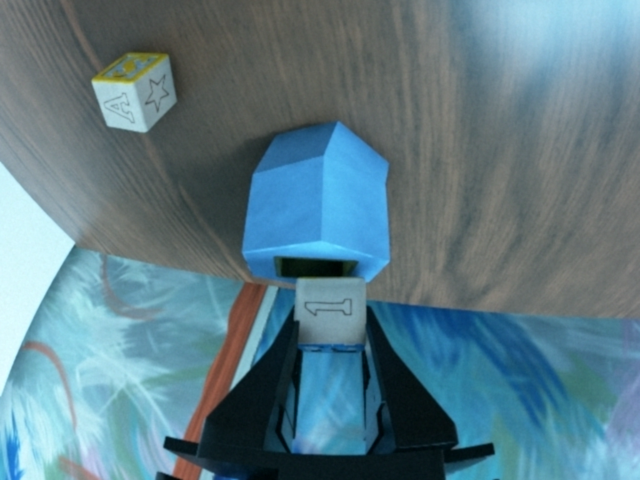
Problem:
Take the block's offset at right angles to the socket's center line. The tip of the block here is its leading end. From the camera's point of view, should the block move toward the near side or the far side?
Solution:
Toward the near side.
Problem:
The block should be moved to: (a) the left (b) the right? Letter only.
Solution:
a
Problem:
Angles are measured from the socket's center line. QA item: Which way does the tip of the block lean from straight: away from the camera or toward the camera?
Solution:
The tip leans 4° away from the camera.
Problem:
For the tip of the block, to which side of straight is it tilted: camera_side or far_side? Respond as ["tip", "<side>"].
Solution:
["tip", "far_side"]
